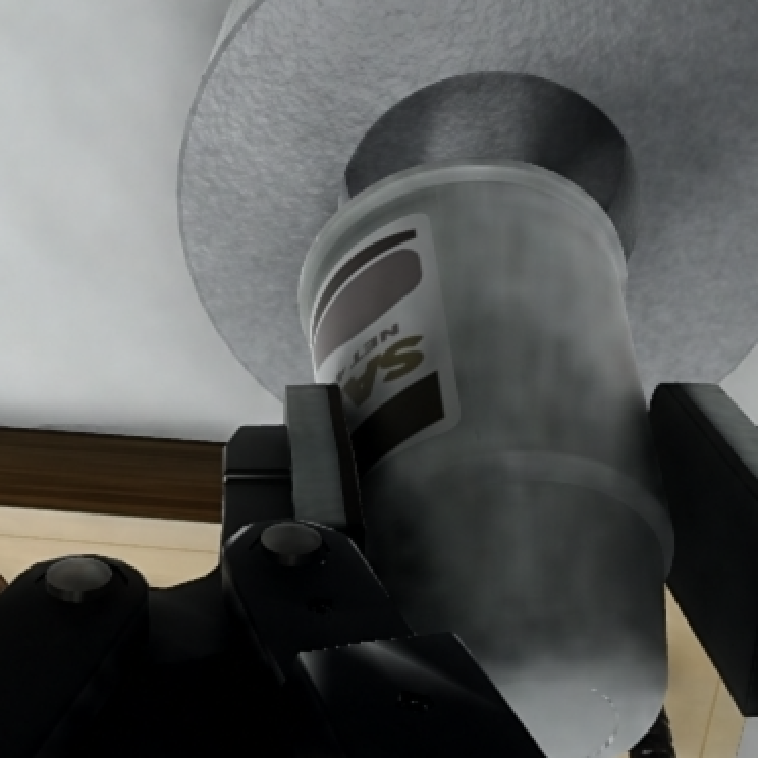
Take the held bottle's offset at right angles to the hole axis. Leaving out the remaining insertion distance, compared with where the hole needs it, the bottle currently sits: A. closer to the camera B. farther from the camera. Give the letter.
A
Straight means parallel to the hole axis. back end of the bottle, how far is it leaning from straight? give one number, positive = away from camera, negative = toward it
+12°
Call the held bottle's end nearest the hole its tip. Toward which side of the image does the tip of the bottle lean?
Left
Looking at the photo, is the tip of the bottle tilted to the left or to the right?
To the left.
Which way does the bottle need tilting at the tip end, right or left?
Right
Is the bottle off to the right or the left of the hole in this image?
The left
